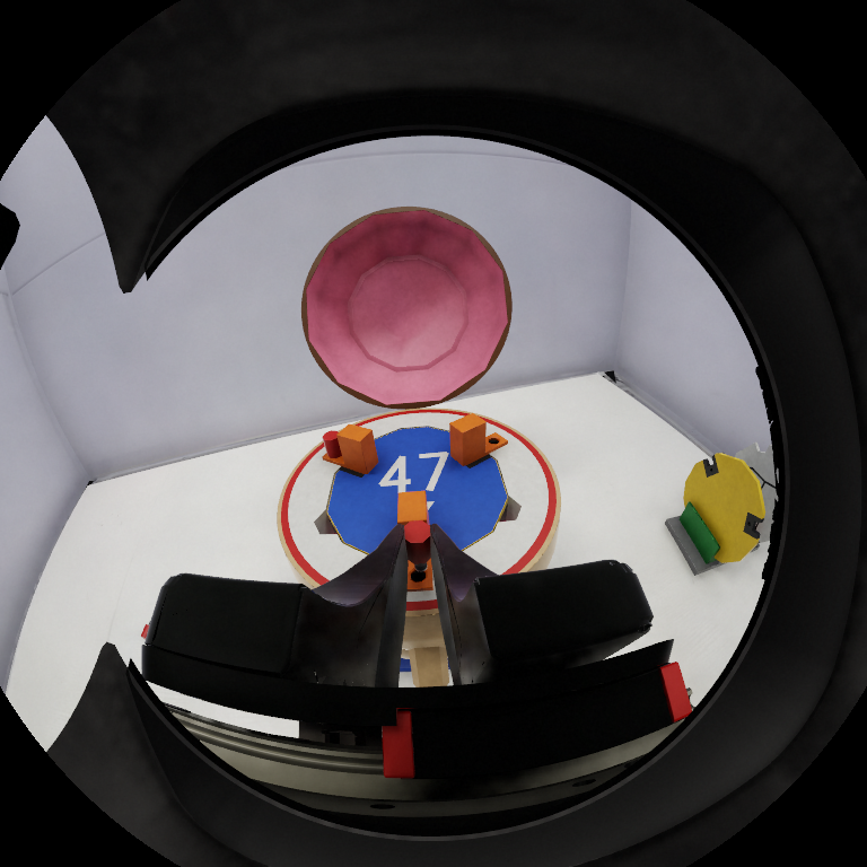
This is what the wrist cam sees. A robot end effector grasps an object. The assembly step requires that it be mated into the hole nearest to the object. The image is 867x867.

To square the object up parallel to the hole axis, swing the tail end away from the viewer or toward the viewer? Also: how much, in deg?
away, 1°
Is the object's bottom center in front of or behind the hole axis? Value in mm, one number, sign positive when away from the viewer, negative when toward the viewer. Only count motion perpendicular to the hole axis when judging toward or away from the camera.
-0.7
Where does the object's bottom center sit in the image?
[421, 570]
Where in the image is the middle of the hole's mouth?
[417, 574]
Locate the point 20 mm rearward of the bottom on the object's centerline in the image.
[418, 547]
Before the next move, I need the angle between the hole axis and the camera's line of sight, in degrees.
32°
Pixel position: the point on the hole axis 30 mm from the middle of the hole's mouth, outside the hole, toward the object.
[411, 538]
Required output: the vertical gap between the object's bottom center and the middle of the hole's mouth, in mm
4.8 mm
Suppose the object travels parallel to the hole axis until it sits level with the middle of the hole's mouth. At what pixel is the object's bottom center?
[422, 575]
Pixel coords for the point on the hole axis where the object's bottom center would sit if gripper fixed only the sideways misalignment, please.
[417, 569]
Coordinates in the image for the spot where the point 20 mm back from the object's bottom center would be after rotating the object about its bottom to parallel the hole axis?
[417, 546]
